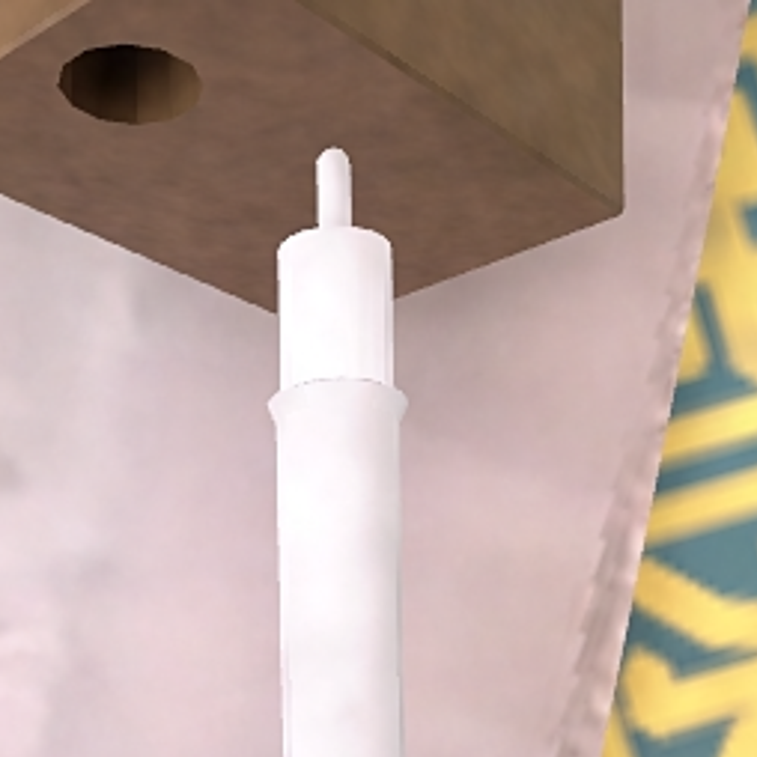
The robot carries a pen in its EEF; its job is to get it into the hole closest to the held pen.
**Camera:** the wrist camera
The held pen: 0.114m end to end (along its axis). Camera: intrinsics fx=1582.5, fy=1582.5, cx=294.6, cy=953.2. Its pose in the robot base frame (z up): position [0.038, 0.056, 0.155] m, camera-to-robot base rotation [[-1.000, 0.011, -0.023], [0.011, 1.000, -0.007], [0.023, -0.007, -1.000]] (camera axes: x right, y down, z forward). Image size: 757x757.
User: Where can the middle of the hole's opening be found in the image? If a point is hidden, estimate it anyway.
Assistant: (130, 86)

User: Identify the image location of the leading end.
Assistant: (333, 149)

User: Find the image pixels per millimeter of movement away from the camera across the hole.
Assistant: 6.5

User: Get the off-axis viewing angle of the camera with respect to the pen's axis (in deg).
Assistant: 64.3 deg

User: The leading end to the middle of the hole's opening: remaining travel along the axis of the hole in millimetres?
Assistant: 7.7 mm

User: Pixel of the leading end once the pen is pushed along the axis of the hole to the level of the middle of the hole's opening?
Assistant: (332, 58)

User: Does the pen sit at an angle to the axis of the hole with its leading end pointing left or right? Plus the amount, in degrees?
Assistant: Left, 0.5 deg

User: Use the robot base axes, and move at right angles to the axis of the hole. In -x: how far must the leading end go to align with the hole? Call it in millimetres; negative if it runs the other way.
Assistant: -17.2

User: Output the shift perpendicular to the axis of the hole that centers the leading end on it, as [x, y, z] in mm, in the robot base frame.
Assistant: [17.2, 0.0, -4.2]

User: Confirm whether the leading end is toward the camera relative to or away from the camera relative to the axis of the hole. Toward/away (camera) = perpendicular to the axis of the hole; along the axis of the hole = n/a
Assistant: Toward

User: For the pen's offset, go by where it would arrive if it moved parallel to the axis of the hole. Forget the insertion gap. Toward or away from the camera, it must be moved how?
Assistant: Away from the camera

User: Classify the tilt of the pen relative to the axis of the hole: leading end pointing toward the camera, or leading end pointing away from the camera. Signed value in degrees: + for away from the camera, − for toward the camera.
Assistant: -1.6

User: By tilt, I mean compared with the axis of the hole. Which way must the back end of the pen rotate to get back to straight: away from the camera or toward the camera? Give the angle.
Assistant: Toward the camera, 1.6°

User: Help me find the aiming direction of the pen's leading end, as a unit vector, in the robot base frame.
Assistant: [0.01, -1.00, 0.03]
